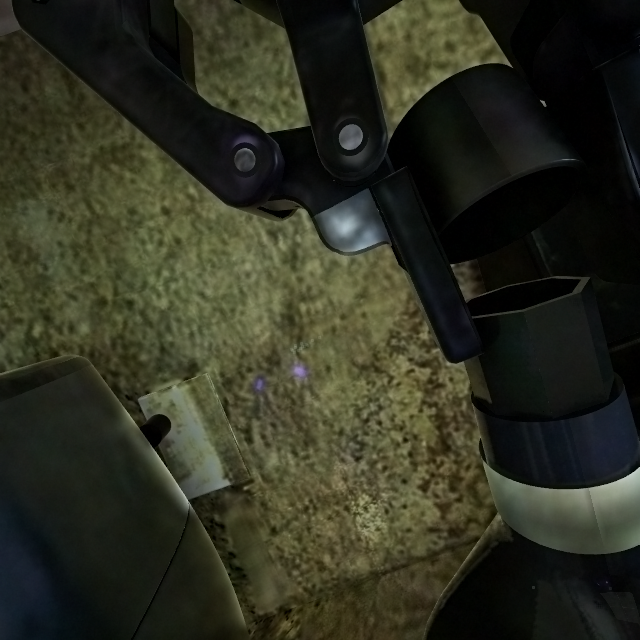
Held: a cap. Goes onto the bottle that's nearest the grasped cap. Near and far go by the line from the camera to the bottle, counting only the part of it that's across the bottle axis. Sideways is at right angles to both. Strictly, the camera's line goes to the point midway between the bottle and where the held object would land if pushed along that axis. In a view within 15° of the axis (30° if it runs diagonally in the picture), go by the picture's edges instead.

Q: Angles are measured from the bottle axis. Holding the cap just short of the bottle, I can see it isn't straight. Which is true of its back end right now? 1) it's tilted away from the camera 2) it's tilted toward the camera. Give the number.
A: 1

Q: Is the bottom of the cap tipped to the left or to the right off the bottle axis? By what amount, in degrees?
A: 11.8 deg right

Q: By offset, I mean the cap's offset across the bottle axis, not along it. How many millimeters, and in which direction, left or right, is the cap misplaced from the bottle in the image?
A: 1 mm, right

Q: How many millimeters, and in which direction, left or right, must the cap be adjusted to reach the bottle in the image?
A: 1 mm, left
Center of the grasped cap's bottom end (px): [501, 222]
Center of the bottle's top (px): [514, 296]
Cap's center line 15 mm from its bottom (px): [469, 167]
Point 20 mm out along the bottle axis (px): [488, 203]
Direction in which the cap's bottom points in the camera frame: [0.30, 0.90, -0.33]
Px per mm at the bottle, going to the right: 5.4

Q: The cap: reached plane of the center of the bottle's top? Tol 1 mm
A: No
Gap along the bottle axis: 16 mm
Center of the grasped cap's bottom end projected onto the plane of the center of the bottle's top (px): [520, 293]
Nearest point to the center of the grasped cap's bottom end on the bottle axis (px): [494, 224]
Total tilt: 26.7 deg
